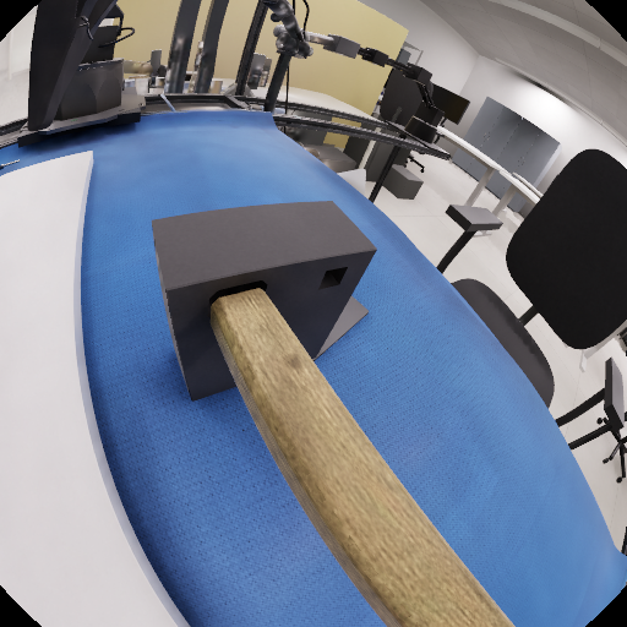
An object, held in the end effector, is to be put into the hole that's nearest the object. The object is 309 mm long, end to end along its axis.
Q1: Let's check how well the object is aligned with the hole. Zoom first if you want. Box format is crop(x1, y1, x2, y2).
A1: crop(100, 220, 450, 570)
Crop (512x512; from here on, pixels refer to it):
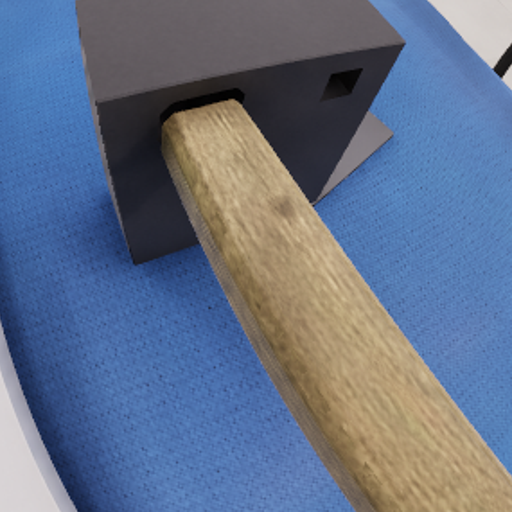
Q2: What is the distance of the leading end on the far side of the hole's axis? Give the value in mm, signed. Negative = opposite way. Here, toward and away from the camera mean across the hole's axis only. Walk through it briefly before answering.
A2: Leading end at (199, 125), hole at (200, 117)
Gap along the axis ≈ 1.8 mm
Pushed straight in, it lands at (196, 119)
Its miss has a component of 0.4 px to the near side
Scale that way ≈ 2.89 px/mm
Offset = 0.4 / 2.89 = 0.1 mm
Answer: -0.1
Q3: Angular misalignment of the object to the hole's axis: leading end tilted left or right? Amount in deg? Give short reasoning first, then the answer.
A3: Leading end at (199, 125)
50 mm back along its center line: (337, 357)
If it were straight, that would be at (324, 366)
The difference has a component of 14.8 px right
At about 6.65 px/mm, that's 14.8 / 6.65 = 2.2 mm
Its rear end leans asin(2.2 / 50) = 3° that way, so its leading end points left
Answer: Left, 3°
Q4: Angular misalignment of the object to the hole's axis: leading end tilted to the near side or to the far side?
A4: Far side
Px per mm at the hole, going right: 5.0
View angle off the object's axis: 48°
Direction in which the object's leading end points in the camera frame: [-0.51, -0.67, 0.54]
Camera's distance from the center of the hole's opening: 8.5 cm
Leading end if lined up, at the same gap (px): (203, 124)
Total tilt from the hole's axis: 8°
